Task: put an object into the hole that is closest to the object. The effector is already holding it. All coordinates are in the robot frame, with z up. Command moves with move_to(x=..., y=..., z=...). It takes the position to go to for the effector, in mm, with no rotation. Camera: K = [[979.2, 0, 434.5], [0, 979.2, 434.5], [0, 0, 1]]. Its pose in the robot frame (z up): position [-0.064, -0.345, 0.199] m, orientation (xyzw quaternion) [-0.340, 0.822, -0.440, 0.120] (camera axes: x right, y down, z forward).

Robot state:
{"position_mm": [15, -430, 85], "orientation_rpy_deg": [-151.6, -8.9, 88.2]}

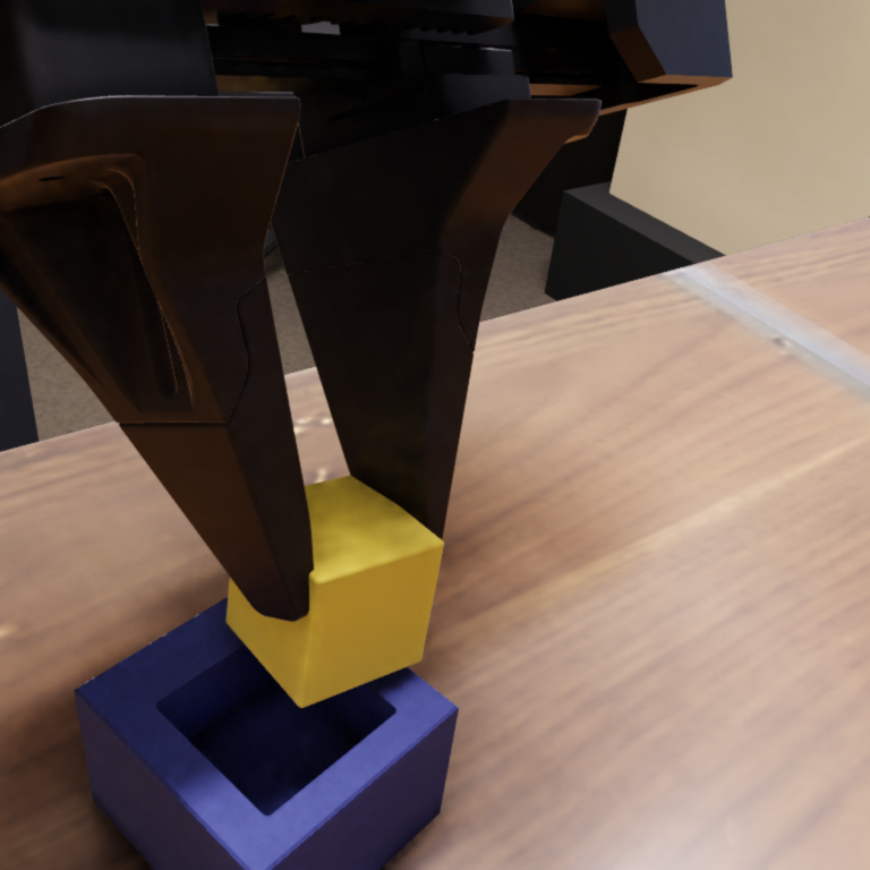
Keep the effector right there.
move_to(x=15, y=-430, z=85)
